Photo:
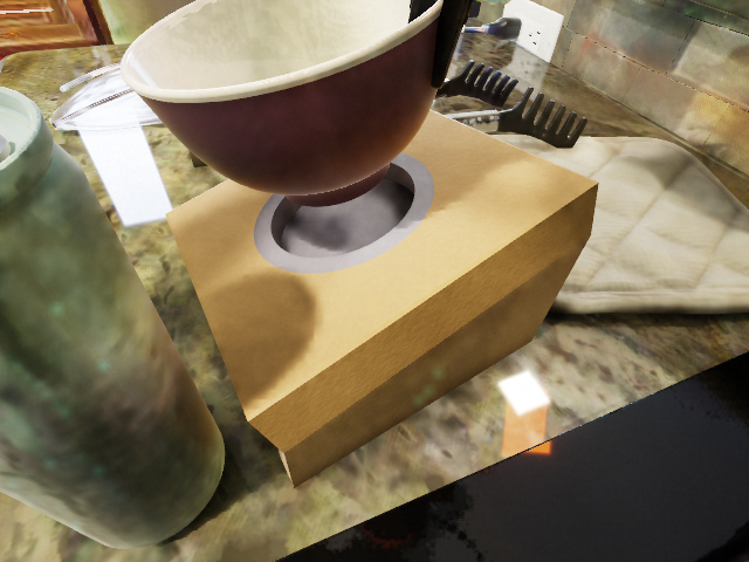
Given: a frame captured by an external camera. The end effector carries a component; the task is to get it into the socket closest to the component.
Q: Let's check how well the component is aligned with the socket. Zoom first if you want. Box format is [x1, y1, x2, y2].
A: [210, 0, 580, 370]
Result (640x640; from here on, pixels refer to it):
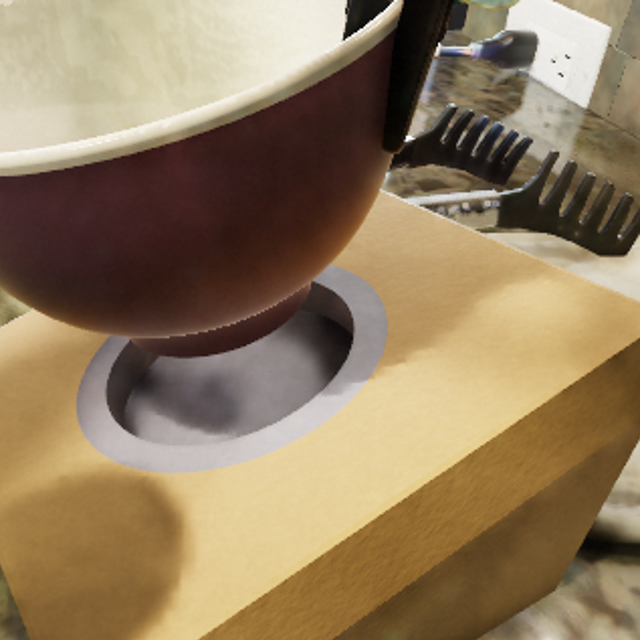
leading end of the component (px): [214, 293]
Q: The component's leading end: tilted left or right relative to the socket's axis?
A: left
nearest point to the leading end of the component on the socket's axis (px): [209, 309]
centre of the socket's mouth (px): [226, 352]
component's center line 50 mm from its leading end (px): [153, 93]
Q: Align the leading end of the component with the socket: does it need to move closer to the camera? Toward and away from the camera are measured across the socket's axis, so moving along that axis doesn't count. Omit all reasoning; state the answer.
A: yes
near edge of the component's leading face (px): [237, 349]
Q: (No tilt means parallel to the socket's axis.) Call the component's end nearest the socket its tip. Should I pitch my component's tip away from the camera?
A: No.
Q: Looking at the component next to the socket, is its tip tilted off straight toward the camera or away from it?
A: Its tip is tilted off away from the camera.
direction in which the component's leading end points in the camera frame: [0.19, 0.64, 0.75]
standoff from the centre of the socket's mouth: 14 mm
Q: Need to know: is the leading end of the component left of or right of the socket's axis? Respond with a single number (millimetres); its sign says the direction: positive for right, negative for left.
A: 3
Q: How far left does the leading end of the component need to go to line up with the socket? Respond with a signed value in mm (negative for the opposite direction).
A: 3
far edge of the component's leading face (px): [196, 245]
